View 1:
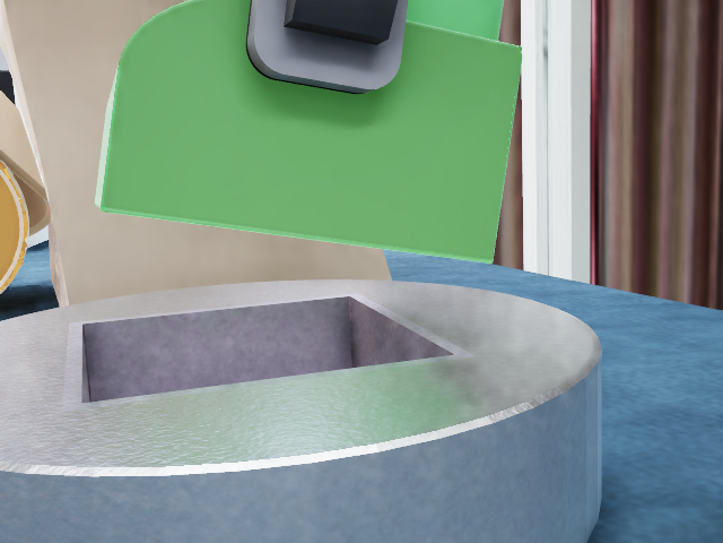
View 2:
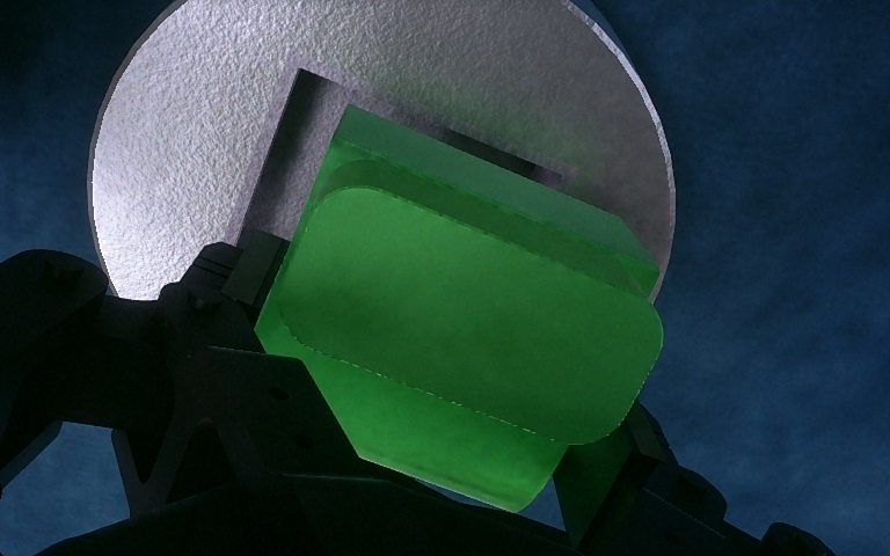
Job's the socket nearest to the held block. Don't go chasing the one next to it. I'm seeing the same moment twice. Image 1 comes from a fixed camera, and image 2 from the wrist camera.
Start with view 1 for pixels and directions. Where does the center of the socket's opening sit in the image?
(246, 337)
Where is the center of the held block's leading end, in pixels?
(269, 231)
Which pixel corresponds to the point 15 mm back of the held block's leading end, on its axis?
(280, 151)
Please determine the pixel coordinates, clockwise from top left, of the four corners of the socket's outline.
(82, 324), (349, 296), (455, 354), (81, 403)
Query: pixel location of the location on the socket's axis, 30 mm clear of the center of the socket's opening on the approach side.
(236, 189)
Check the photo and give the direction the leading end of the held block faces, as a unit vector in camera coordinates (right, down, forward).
[-0.14, 0.99, 0.05]
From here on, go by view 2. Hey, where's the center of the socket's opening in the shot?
(382, 238)
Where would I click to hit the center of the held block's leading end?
(429, 291)
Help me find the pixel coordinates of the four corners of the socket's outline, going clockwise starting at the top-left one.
(298, 66), (562, 175), (451, 379), (215, 296)
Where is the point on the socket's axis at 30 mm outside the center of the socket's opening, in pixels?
(373, 306)
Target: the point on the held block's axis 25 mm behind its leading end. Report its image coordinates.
(431, 335)
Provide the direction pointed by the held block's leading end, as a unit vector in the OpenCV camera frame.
[-0.03, -0.33, 0.95]
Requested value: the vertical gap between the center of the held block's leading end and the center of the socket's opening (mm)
22
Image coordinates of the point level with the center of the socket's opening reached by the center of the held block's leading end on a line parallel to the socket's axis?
(431, 241)
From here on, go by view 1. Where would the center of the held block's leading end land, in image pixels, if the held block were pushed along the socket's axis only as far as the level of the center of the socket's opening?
(276, 347)
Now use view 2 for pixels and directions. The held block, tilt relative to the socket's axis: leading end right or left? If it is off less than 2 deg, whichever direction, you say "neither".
neither
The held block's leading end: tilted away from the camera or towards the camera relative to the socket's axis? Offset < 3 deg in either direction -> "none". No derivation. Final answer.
away
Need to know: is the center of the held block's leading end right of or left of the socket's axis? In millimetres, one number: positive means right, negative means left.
12
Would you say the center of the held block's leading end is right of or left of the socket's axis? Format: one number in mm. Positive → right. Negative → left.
12
